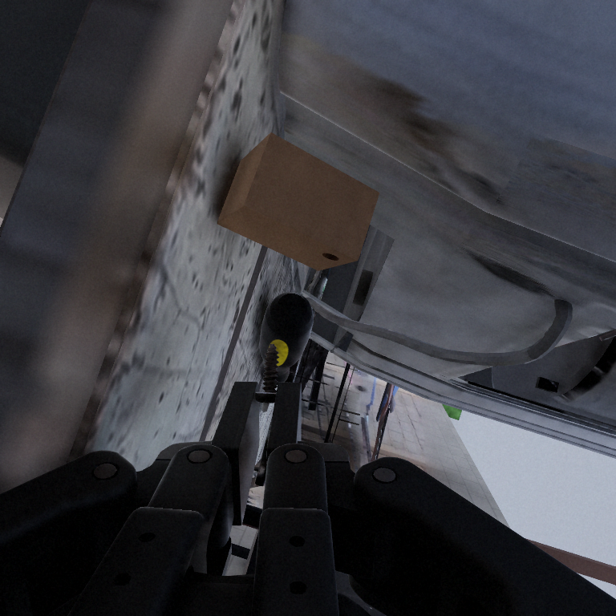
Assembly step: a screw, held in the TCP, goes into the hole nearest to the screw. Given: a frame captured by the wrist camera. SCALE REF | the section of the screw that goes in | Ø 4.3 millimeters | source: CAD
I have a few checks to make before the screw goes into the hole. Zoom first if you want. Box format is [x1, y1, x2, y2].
[140, 180, 390, 430]
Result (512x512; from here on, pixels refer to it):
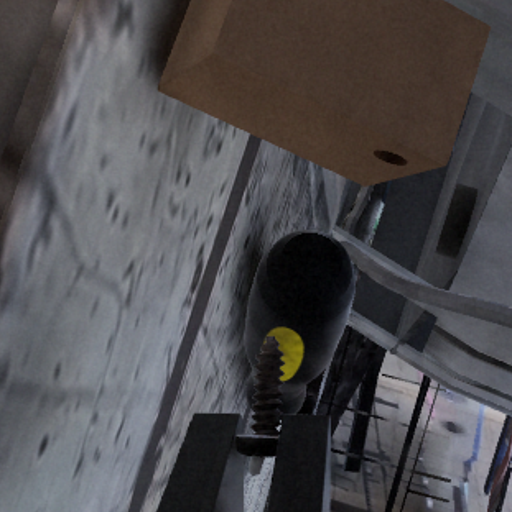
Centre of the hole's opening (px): (390,157)
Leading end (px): (270,336)
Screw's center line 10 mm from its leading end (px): (266,407)
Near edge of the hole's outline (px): (392,152)
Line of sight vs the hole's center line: 73°
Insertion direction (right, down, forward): [0.31, -0.93, 0.20]
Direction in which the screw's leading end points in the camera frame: [0.05, -0.98, 0.18]
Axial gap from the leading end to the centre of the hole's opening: 29.8 mm
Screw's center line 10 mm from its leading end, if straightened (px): (247,403)
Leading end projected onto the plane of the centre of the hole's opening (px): (336,144)

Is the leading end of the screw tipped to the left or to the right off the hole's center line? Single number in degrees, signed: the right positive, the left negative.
-15

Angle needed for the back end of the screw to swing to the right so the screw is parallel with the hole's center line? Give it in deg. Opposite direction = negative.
-15

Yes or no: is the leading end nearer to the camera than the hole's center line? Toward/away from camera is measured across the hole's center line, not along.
No
